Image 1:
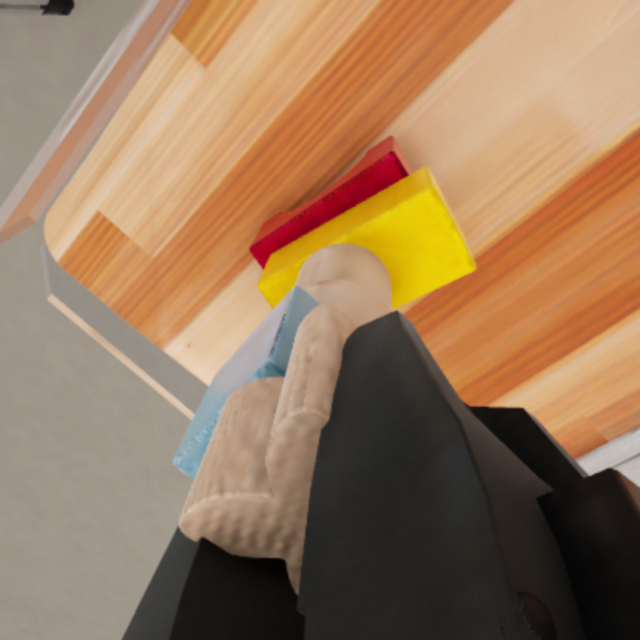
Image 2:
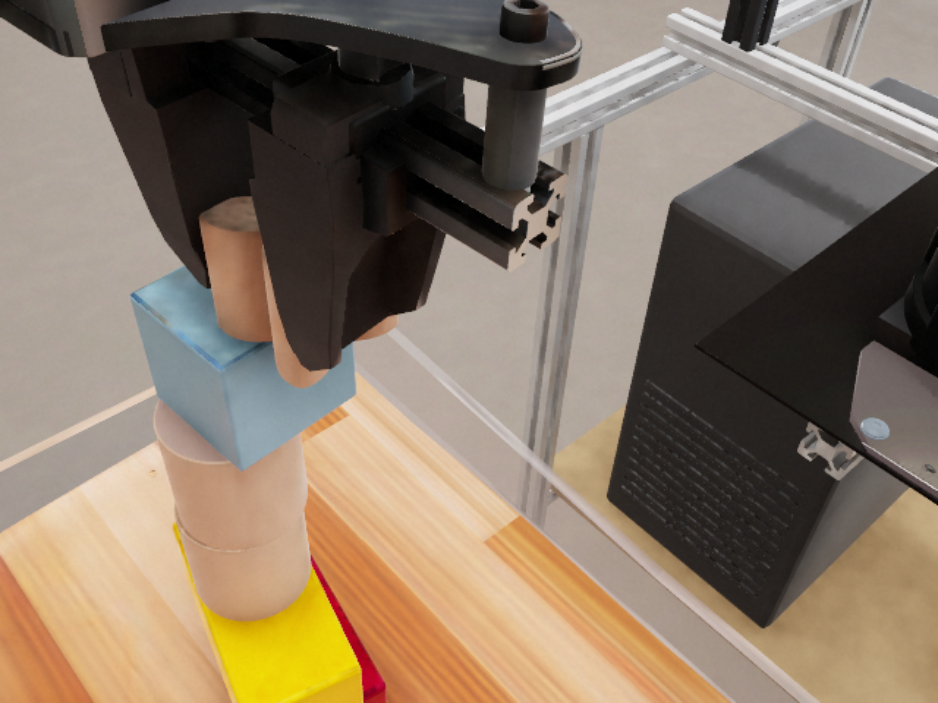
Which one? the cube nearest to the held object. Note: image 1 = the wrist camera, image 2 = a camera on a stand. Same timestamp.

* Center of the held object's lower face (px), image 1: (334, 403)
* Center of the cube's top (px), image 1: (288, 469)
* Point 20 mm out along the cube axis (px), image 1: (267, 572)
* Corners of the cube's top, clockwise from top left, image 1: (269, 359), (420, 474), (303, 557), (167, 464)
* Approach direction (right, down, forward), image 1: [0.16, -0.49, 0.86]
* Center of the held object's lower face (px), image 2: (308, 321)
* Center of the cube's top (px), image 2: (240, 292)
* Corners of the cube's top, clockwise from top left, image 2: (126, 293), (257, 225), (352, 291), (220, 372)
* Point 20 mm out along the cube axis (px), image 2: (225, 205)
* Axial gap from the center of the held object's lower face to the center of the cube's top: 0.6 mm
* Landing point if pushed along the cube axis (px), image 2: (308, 323)
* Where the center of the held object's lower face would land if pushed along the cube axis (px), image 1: (334, 401)

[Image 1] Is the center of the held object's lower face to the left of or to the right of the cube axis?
Right

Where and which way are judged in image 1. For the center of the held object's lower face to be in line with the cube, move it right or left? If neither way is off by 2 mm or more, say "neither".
Left

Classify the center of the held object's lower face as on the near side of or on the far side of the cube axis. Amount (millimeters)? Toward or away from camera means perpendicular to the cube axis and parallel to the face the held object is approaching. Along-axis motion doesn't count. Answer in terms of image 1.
15.2 mm to the near side
